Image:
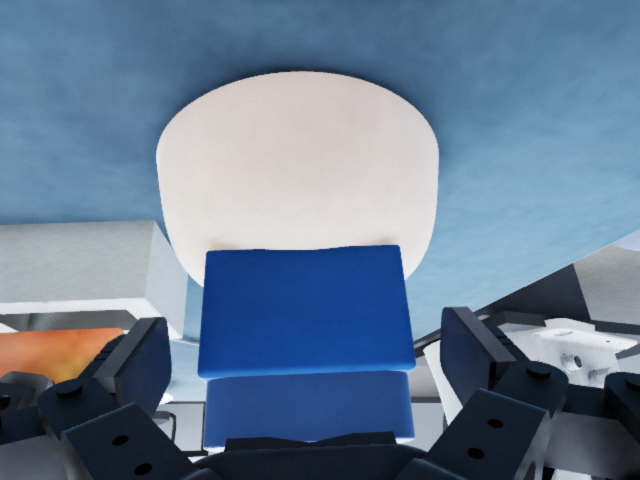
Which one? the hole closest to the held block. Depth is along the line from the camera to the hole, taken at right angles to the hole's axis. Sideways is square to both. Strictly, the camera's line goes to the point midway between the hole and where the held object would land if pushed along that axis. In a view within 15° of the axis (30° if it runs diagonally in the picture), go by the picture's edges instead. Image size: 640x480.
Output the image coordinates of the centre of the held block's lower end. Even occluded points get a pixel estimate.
[69, 341]
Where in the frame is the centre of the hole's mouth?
[72, 322]
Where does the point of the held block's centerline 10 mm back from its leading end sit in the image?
[64, 361]
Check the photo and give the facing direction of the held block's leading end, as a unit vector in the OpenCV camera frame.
[-0.04, -0.84, 0.54]
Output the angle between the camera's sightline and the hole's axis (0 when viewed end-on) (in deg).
74.1
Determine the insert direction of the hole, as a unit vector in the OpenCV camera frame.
[-0.05, -0.89, 0.45]
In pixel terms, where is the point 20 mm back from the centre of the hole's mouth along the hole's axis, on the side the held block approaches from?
[64, 362]
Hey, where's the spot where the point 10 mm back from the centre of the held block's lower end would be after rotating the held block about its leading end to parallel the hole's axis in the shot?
[65, 361]
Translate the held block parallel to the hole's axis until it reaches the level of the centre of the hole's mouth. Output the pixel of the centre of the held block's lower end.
[73, 323]
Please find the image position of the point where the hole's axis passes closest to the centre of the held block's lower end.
[68, 341]
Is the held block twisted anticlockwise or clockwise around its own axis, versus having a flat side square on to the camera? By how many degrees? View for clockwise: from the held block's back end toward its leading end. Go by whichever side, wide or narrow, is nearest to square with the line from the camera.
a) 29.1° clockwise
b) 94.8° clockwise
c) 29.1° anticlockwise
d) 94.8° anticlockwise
c
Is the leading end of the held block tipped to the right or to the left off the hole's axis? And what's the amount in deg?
3.2° right
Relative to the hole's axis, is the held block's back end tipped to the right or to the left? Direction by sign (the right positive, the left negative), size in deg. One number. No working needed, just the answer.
-3.2
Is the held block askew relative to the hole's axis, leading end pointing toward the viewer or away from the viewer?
Away
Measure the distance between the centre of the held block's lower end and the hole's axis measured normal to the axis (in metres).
0.0006
